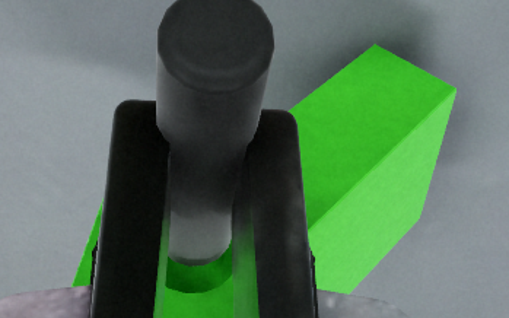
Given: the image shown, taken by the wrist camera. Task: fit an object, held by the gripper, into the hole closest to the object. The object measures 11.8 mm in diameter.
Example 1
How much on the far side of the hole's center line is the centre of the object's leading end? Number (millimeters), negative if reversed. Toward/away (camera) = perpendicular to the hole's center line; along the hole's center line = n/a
2.2

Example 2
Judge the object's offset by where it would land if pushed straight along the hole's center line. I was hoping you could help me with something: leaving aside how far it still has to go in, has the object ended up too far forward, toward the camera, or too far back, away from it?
back

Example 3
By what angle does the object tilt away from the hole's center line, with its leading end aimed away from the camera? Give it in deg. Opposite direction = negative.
25

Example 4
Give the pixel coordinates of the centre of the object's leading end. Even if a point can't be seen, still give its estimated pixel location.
[193, 232]

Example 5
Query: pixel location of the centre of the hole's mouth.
[191, 257]

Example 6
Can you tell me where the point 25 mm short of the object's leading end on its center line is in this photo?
[200, 178]

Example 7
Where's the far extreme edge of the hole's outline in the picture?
[194, 223]

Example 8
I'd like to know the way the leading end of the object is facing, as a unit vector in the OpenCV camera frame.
[-0.10, 0.41, 0.90]

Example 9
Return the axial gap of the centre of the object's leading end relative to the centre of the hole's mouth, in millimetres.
3.3

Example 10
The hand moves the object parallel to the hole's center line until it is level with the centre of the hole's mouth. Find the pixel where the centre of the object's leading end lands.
[192, 246]

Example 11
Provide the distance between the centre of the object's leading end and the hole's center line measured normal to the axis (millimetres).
2.2
